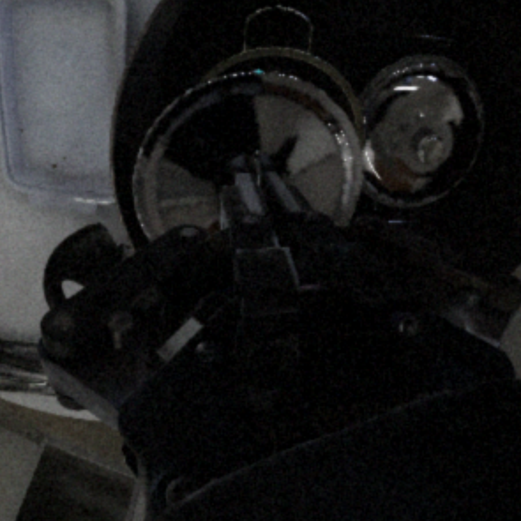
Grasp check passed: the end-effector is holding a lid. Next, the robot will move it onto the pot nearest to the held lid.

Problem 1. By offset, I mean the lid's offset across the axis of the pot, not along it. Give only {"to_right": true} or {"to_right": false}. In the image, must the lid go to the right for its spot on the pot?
{"to_right": true}
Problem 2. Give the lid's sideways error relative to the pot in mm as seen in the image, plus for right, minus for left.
-12.0 mm
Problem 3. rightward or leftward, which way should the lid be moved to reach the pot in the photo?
rightward
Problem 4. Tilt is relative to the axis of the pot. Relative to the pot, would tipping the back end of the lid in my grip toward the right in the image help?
No
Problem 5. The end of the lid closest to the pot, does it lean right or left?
It leans left.
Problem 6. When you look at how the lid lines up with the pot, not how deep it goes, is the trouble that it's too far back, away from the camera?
Yes
